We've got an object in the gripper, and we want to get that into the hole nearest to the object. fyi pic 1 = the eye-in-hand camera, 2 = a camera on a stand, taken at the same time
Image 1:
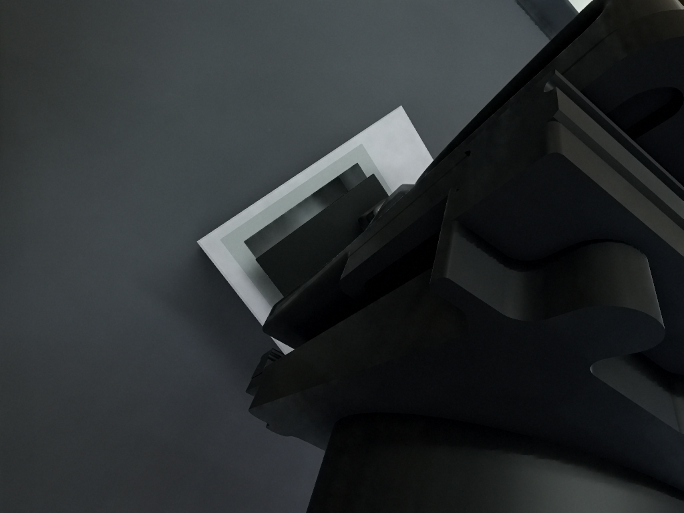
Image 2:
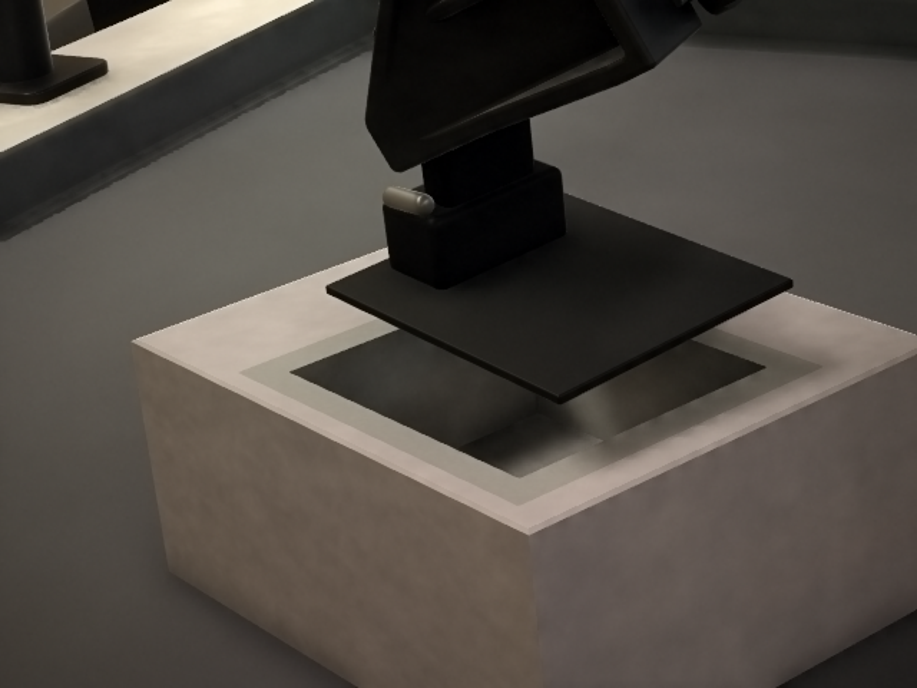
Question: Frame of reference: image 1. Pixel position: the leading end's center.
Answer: [352, 265]

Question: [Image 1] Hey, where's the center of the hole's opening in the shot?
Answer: [337, 249]

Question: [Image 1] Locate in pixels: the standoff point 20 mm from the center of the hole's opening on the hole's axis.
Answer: [351, 248]

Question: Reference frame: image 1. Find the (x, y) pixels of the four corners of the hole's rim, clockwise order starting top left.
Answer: [243, 241], [357, 162], [417, 256], [317, 340]

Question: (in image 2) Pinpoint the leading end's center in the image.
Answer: [555, 291]

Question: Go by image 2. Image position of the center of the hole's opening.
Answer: [522, 369]

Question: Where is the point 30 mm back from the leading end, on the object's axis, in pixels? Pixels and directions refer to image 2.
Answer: [540, 149]

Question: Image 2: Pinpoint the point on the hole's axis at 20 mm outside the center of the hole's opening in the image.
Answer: [513, 275]

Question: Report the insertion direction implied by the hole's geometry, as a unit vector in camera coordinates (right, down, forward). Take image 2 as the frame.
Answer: [0.10, 0.92, 0.39]

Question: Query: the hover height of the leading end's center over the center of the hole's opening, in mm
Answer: 14.9 mm

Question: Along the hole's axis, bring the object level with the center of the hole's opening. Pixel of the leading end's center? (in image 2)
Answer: [561, 360]

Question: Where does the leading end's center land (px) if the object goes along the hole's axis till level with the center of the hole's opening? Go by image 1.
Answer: [342, 264]

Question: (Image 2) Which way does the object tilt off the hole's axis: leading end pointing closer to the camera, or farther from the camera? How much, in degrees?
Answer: farther, 4 deg

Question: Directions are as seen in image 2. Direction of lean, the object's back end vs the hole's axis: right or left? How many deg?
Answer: left, 1 deg

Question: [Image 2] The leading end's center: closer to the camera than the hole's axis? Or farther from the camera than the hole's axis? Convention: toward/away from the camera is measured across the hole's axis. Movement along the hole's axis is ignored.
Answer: farther

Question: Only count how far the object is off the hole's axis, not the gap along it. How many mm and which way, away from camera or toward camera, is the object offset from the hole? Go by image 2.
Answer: 2.6 mm away from the camera.

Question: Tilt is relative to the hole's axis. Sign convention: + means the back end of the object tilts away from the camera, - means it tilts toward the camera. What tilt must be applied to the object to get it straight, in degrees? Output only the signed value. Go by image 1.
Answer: +4

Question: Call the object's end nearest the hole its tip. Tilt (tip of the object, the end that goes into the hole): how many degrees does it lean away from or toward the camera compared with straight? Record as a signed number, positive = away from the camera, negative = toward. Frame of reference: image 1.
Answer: 4°
